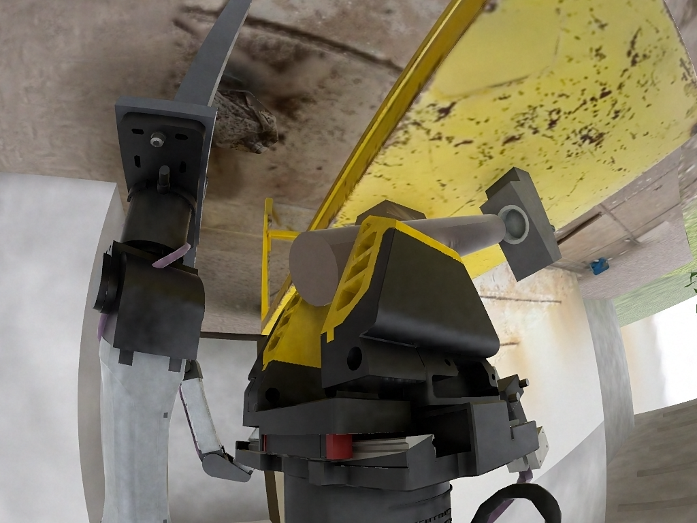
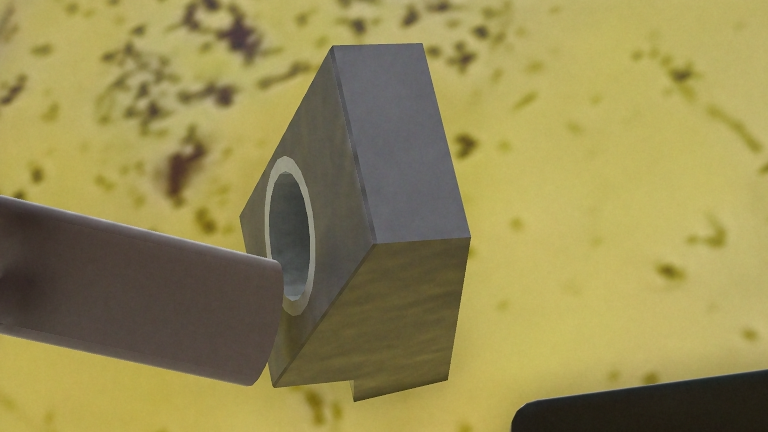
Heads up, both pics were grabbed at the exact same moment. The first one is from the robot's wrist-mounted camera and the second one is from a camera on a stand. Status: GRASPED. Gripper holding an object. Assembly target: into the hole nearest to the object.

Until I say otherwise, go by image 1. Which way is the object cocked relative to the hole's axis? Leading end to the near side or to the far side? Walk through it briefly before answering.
If it were straight, the object would be seen about 35° from end-on
It's seen about 18° from end-on
Its rear end leans 35 - 18 = 17° to the near side, so its leading end points to the far side
Answer: Far side
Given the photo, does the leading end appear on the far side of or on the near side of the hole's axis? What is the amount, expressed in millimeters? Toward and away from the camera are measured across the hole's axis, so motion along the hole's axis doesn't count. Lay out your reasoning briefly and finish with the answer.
Image 1: leading end at (491, 229), hole at (512, 224)
Image 2: leading end at (261, 323), hole at (288, 236)
Let g be the gap along the axis, d the offset away from image 1's camera, and s the offset downward in image 1
s ≈ -0.1 mm
In image 1 it looks 21.5 mm out along the axis: 0.51 g + 0.86 d = 21.5
In image 2 it looks 7.7 mm out along the axis: 0.95 g - 0.03 d - 0.31 s = 7.7
Solving: g = 8.7 mm, d = 19.8 mm
Answer: Far side, 19.8 mm
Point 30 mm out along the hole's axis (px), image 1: (495, 228)
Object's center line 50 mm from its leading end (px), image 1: (474, 233)
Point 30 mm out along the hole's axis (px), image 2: (164, 244)
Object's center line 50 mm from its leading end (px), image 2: (50, 275)
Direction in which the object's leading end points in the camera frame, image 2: [0.92, 0.23, 0.31]
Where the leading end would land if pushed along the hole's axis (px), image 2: (297, 320)
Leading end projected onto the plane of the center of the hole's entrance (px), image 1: (496, 228)
